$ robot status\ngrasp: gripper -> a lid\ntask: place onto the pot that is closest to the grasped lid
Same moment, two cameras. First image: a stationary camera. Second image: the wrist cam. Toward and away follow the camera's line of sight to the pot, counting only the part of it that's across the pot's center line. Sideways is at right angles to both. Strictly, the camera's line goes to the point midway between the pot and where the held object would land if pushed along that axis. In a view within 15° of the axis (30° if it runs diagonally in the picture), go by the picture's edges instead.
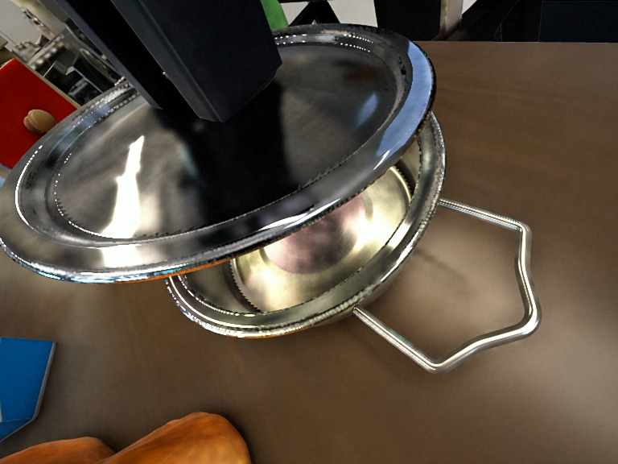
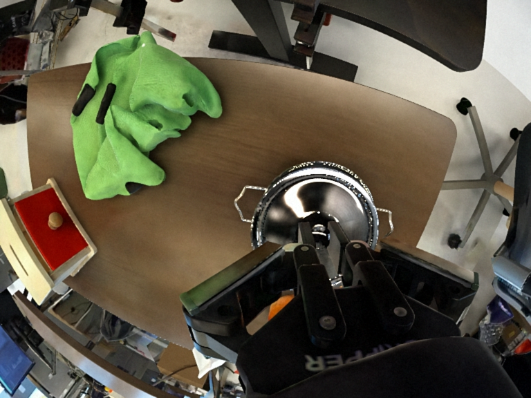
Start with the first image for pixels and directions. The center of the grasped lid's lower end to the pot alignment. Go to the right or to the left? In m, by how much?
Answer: 0.0002 m right

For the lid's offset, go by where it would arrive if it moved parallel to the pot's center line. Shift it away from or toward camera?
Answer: Toward

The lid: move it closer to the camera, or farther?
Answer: Closer

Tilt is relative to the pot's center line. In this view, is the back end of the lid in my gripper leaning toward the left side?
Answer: No
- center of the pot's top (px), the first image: [274, 174]
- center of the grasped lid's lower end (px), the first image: [222, 109]
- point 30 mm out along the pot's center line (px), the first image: [209, 91]
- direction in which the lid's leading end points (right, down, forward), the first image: [0.18, 0.60, 0.78]
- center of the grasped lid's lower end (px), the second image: [316, 233]
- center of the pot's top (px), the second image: [317, 220]
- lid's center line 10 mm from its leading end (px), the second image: [318, 237]
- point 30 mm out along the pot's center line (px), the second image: [318, 237]
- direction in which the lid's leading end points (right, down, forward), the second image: [0.05, -0.13, 0.99]
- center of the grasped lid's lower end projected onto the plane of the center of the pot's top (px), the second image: [315, 219]
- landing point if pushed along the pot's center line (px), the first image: [272, 173]

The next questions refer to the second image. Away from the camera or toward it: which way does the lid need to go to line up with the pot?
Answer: away

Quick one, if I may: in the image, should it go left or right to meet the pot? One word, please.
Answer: right

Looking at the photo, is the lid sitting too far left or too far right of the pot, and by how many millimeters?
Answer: Too far left, 1.3 mm

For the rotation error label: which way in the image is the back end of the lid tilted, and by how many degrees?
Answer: Right, 8°
